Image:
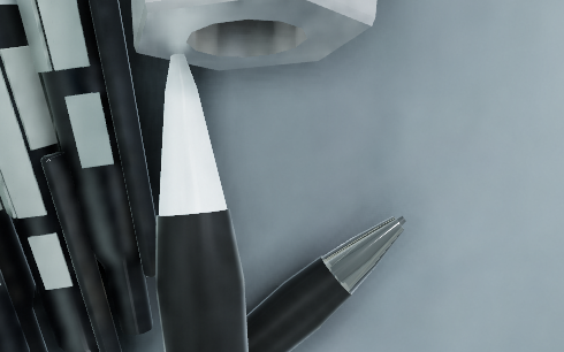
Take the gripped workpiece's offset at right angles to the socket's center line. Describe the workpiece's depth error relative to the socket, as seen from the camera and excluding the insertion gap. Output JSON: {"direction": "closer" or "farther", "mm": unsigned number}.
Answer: {"direction": "farther", "mm": 2.2}
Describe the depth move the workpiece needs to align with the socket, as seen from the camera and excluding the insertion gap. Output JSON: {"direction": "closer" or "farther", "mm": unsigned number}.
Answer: {"direction": "closer", "mm": 2.2}
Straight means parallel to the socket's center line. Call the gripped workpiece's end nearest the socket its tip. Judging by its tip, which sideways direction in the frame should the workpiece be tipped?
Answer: Right
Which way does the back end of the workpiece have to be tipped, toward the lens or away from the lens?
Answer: Toward the lens
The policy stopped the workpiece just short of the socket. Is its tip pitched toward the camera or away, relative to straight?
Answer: Its tip is pitched toward the camera.
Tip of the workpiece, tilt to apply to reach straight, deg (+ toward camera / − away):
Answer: -2°
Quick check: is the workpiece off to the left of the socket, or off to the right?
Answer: It's off to the left.
